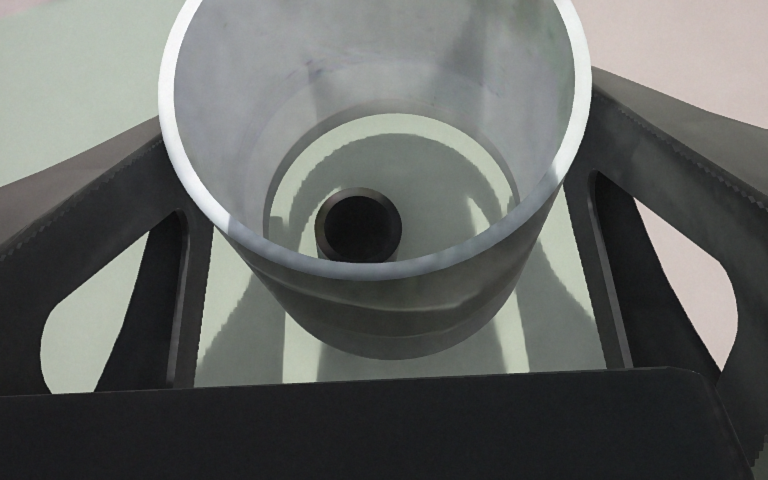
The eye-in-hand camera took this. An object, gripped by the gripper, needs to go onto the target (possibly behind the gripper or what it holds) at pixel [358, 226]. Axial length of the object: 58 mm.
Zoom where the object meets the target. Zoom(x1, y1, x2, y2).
zoom(130, 90, 520, 480)
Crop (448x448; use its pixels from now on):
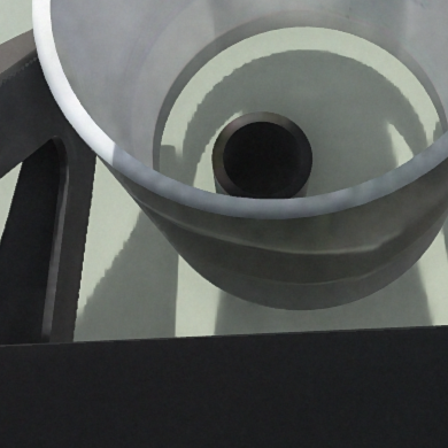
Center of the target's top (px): (262, 156)
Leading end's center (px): (301, 155)
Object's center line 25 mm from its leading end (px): (293, 98)
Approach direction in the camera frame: [-0.04, 0.33, 0.94]
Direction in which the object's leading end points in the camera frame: [0.06, 0.31, 0.95]
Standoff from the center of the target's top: 3 mm
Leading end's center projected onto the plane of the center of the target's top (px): (300, 162)
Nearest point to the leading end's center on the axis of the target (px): (262, 150)
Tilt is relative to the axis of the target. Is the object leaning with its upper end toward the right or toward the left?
Its upper end is leaning toward the left.
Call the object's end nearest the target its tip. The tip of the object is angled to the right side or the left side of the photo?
It is angled to the right side.
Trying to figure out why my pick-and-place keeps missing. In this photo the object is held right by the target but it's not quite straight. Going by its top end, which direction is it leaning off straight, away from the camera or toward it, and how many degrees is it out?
Toward the camera, 1.5°
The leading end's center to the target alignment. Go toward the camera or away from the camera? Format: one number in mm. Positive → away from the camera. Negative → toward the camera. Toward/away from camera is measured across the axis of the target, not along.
0
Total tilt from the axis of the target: 5.8 deg
